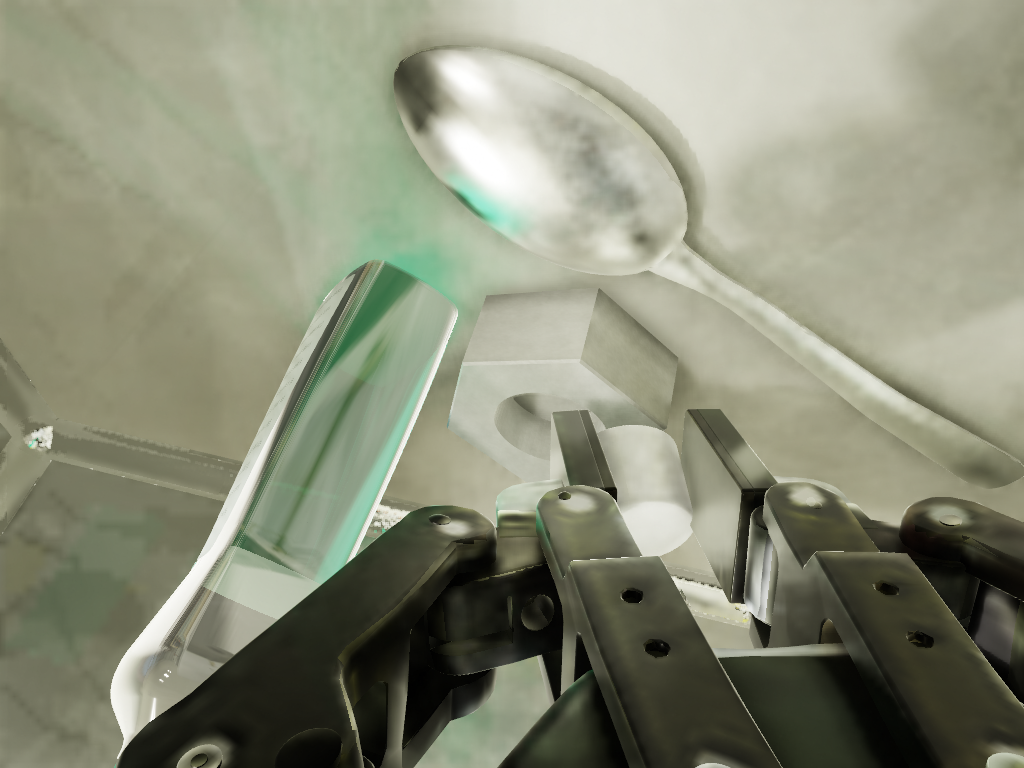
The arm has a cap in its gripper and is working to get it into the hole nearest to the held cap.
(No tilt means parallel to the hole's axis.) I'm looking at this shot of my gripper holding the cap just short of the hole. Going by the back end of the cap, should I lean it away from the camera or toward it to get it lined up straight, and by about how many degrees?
Away from the camera, 5.7°
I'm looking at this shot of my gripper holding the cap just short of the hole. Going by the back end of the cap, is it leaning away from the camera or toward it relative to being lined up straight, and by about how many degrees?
Toward the camera, 5.7°
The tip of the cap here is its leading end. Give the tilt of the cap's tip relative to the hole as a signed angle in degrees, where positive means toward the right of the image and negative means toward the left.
-18.9°
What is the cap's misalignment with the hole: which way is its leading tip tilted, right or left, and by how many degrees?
Left, 18.9 degrees
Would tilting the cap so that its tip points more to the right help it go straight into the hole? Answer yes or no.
yes
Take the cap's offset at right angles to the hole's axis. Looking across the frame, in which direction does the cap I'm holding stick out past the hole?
To the right.
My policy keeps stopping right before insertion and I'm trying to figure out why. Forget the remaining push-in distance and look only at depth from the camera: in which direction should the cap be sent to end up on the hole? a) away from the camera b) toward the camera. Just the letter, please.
a
